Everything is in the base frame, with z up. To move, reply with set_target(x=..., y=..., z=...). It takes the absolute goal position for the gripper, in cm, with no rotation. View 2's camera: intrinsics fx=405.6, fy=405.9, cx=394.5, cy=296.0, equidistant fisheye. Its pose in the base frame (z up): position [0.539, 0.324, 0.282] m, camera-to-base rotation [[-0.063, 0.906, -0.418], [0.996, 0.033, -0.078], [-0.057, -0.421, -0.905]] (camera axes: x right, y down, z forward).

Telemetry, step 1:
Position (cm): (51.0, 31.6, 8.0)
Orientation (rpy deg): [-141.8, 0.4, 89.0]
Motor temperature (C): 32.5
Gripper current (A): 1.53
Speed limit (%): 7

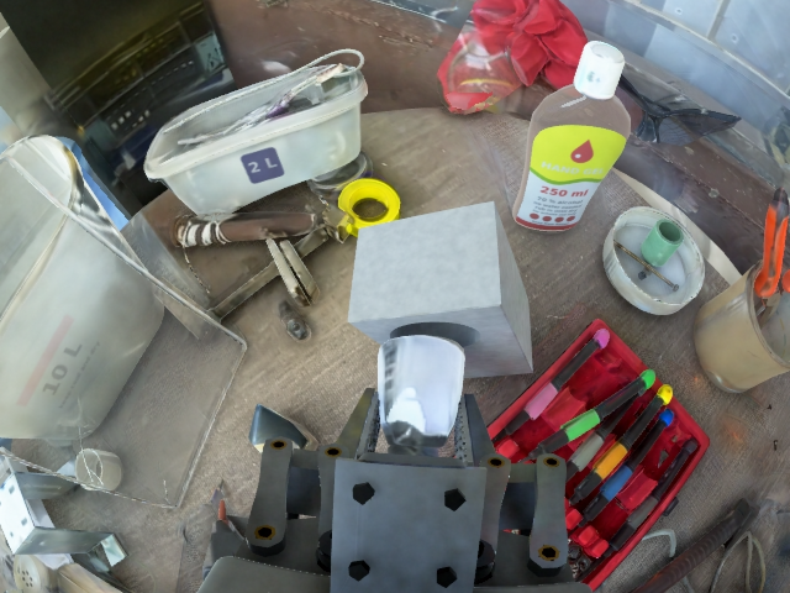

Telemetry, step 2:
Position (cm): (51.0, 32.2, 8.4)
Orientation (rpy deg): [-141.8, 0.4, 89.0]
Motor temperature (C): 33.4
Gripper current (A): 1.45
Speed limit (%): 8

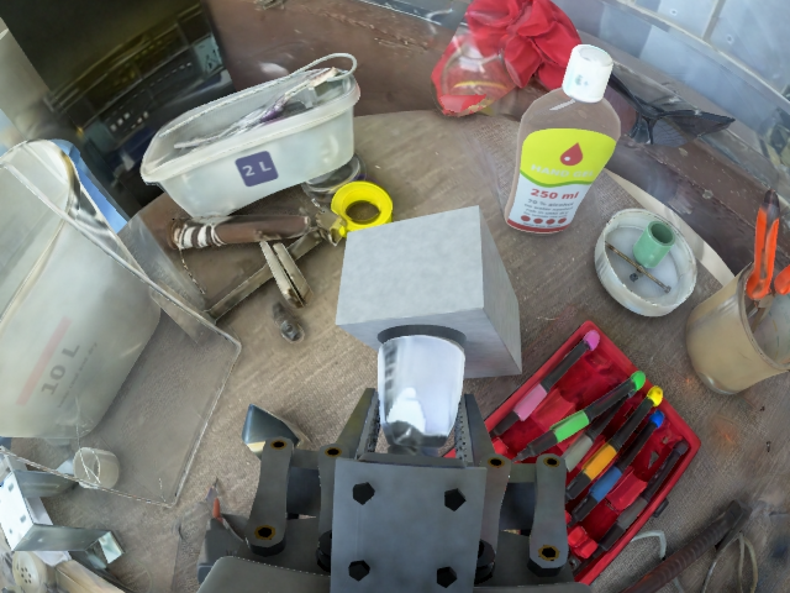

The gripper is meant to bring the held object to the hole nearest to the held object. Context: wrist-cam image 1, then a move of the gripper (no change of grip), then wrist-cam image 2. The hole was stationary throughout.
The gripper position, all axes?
(51.0, 32.2, 8.4)

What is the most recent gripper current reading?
1.45 A

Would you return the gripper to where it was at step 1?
set_target(x=51.0, y=31.6, z=8.0)
